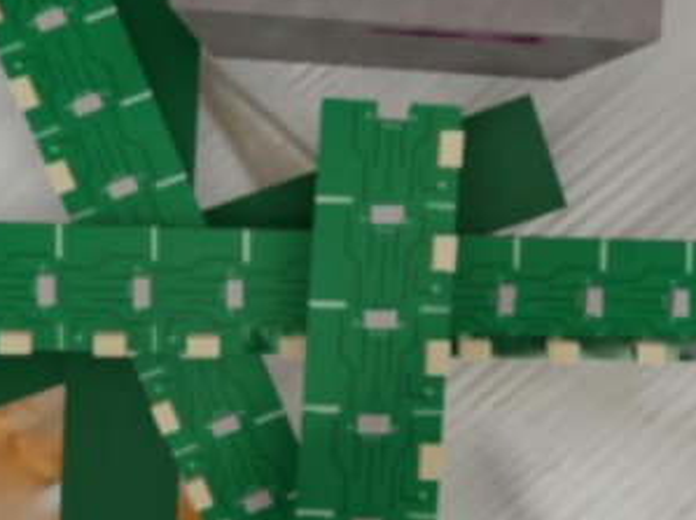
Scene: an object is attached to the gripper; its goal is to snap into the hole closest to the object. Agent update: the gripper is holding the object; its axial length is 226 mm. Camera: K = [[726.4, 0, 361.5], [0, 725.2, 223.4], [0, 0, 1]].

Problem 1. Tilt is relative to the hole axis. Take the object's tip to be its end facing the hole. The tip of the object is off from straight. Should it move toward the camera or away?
toward
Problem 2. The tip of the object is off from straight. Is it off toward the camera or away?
away
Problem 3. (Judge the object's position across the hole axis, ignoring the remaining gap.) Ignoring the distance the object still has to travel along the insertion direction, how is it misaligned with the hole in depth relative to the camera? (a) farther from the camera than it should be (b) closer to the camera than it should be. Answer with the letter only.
a
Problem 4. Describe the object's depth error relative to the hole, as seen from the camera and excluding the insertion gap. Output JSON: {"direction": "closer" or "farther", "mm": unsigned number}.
{"direction": "farther", "mm": 14.8}
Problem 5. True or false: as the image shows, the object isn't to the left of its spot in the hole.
False
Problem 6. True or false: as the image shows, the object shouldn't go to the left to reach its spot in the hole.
True
